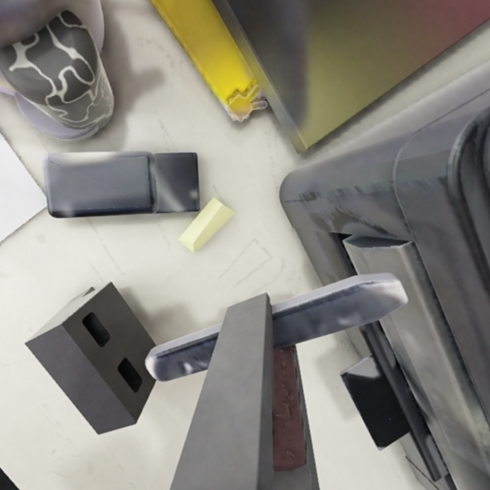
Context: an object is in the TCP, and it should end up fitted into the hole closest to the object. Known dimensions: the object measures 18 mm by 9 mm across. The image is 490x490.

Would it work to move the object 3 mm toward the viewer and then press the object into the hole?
Not yet. That move goes the wrong way. Shift the object 3 mm away from the viewer. Then guide it straight in.

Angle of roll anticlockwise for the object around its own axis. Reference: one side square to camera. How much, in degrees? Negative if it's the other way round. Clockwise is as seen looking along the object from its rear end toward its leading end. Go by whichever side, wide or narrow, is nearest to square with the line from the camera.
33
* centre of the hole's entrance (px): x=130, y=374
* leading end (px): x=151, y=367
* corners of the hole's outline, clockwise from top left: x=125, y=355, x=143, y=380, x=135, y=394, x=116, y=368
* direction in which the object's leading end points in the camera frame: [-0.83, 0.41, 0.37]
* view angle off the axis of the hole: 47°
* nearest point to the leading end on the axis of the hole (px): x=154, y=365
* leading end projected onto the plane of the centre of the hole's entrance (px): x=126, y=376
